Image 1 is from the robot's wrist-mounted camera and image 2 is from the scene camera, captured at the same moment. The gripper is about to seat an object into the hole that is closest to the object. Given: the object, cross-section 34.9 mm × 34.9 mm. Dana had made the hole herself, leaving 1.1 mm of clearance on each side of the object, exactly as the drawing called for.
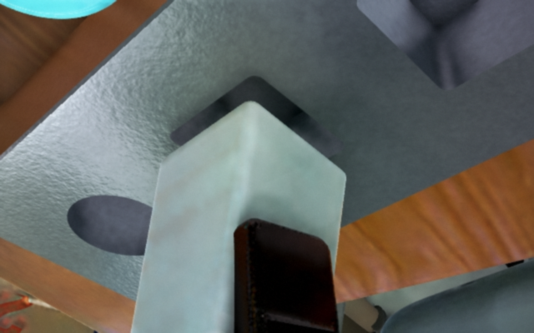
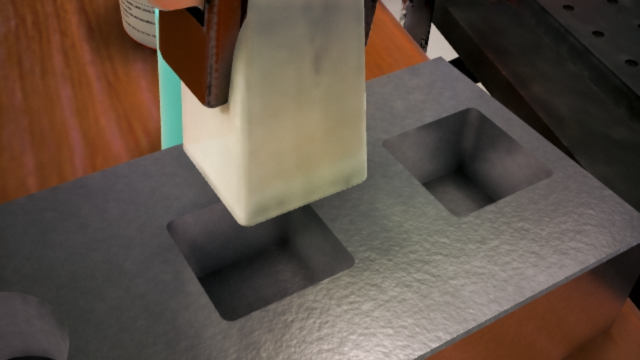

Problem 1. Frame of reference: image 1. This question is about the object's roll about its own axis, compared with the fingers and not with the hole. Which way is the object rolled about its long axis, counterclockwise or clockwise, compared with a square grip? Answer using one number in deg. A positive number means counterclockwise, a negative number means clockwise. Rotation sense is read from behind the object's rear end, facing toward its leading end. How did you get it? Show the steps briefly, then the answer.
Across its leading end, its midline runs from (201, 129) to (299, 200)
Square in the fingers, that would run from (196, 134) to (305, 197)
So it's rolled about 7° clockwise
So: -7
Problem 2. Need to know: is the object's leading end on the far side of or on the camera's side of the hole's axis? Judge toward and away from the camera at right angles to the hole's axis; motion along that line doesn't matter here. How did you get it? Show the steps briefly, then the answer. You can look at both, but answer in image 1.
Image 1: leading end at (253, 167), hole at (256, 141)
Image 2: leading end at (273, 164), hole at (259, 243)
Let g be the gap along the axis, d the offset away from image 1's camera, and s the offset to the right in image 1
s ≈ -0.1 mm
In image 1 it looks 6.6 mm out along the axis: 0.74 g + 0.67 d = 6.6
In image 2 it looks 19.5 mm out along the axis: 0.67 g - 0.68 d - 0.3 s = 19.5
Solving: g = 18.4 mm, d = -10.5 mm
So: Camera's side
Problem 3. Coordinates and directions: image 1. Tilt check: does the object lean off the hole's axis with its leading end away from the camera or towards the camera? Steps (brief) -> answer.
Leading end at (253, 167)
30 mm back along its center line: (238, 267)
If it were straight, that would be at (240, 269)
The difference has a component of 1.9 px towards the camera
At about 2.28 px/mm, that's 1.9 / 2.28 = 0.8 mm
Its rear end leans asin(0.8 / 30) = 2° that way, so its leading end points away from the camera
So: Away
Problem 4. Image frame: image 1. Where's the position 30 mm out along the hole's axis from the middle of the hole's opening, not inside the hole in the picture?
(246, 228)
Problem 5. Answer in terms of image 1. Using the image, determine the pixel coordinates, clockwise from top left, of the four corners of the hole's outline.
(166, 136), (254, 72), (348, 146), (258, 197)
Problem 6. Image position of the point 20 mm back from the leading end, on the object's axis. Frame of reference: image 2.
(271, 98)
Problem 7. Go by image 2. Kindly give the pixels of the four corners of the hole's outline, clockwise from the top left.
(163, 223), (286, 176), (359, 264), (225, 324)
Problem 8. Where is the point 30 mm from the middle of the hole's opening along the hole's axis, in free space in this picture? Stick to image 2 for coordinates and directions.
(256, 155)
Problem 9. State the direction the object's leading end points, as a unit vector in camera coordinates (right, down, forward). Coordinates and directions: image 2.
[-0.02, 0.76, 0.65]
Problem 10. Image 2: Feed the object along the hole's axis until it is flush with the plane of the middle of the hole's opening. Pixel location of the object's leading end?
(273, 215)
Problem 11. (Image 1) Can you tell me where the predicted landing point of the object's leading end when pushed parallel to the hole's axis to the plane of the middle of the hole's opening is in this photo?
(259, 116)
